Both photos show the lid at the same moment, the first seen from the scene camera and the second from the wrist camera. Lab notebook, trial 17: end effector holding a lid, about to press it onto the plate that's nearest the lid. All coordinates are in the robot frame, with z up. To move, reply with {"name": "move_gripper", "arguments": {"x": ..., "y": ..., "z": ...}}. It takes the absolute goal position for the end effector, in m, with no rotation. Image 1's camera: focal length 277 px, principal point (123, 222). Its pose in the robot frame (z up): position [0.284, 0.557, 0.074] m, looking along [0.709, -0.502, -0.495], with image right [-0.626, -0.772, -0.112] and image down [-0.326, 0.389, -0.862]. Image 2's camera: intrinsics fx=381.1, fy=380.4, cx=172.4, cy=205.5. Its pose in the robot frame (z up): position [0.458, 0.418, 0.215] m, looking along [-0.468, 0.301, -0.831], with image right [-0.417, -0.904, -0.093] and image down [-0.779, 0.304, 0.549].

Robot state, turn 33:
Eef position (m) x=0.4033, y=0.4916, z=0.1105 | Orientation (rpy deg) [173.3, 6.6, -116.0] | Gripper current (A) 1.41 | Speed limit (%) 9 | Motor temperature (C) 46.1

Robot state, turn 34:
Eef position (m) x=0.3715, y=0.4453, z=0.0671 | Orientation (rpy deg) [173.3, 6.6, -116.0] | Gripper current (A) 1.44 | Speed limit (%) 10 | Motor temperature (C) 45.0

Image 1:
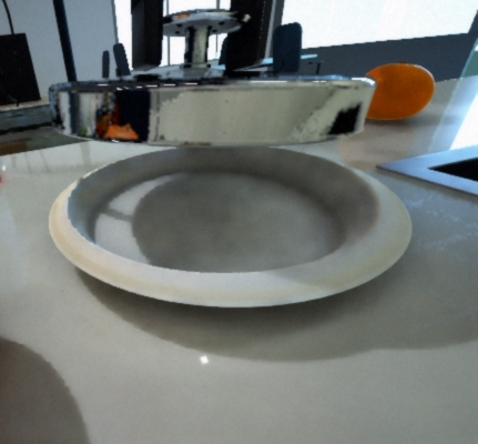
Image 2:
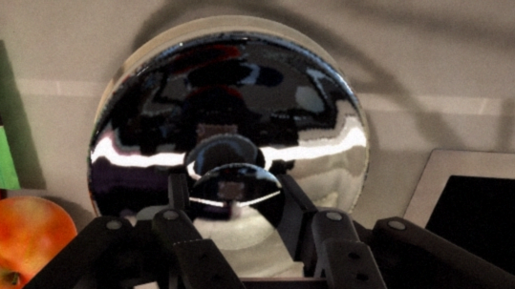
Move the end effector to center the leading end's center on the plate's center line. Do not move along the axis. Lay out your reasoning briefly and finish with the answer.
Now at x=0.3715, y=0.4453, z=0.0671
Move by x=-0.0114, y=0.0032, z=0.0000
x: 0.3715 - 0.0114 = 0.3601
y: 0.4453 + 0.0032 = 0.4485
z: 0.0671 + 0.0000 = 0.0671
So: {"name": "move_gripper", "arguments": {"x": 0.3601, "y": 0.4485, "z": 0.0671}}
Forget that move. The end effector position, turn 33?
x=0.4033, y=0.4916, z=0.1105
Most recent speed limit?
10%
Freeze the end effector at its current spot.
{"name": "move_gripper", "arguments": {"x": 0.3715, "y": 0.4453, "z": 0.0671}}
